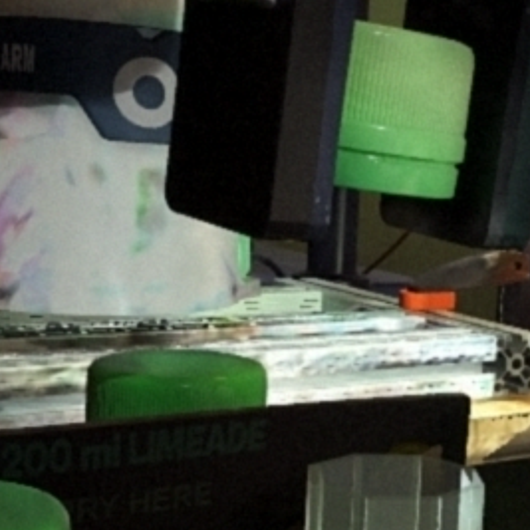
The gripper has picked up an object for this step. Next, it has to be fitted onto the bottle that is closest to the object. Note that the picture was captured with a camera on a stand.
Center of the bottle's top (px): (395, 475)
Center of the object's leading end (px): (348, 181)
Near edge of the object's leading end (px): (345, 188)
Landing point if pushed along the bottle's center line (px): (335, 448)
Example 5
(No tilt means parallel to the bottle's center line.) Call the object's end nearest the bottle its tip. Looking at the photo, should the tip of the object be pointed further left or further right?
It should be pointed further right.
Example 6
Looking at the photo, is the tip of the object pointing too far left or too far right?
It's pointing too far left.
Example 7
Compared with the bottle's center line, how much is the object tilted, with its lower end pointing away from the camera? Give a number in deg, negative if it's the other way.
1
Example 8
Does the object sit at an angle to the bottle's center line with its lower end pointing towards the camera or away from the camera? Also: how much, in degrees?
1 degree away
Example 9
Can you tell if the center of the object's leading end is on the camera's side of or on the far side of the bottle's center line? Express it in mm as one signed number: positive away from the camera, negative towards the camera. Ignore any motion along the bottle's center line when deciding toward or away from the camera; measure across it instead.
11.4
